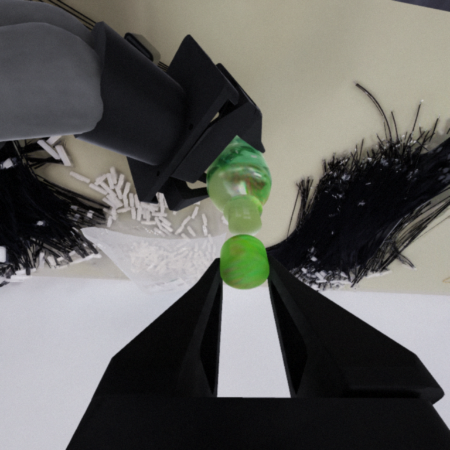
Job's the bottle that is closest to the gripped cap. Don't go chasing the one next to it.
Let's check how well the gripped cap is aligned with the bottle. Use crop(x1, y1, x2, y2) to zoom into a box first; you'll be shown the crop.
crop(210, 200, 310, 300)
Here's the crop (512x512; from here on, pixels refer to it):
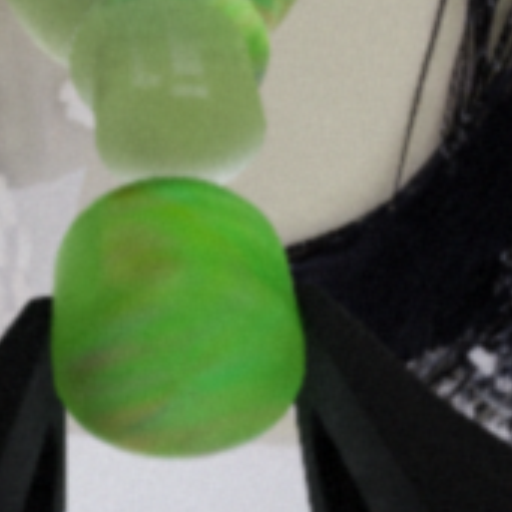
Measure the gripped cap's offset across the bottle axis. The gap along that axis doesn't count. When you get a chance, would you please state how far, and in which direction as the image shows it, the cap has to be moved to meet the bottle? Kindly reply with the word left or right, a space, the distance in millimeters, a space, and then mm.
right 3.8 mm
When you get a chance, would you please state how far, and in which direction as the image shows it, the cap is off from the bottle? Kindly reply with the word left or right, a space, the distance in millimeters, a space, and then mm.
left 3.8 mm
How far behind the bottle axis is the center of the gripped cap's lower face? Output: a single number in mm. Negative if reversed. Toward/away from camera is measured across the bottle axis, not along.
6.0
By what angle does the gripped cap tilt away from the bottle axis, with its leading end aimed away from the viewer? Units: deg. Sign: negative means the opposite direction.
12
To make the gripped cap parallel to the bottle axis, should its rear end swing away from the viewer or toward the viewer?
away
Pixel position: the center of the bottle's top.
[180, 136]
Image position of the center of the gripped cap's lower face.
[168, 270]
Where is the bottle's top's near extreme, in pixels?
[173, 69]
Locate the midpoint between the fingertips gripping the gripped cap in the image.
[173, 327]
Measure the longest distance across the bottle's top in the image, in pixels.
172 px
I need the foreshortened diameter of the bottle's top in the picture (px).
125 px
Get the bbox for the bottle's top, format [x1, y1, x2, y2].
[95, 68, 266, 195]
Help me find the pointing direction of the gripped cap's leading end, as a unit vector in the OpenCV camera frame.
[0.03, -0.50, 0.87]
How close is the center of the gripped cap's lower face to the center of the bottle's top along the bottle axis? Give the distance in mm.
18.9 mm
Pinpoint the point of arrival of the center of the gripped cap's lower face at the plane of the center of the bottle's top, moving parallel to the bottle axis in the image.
[158, 169]
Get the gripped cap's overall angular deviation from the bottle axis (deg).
12°
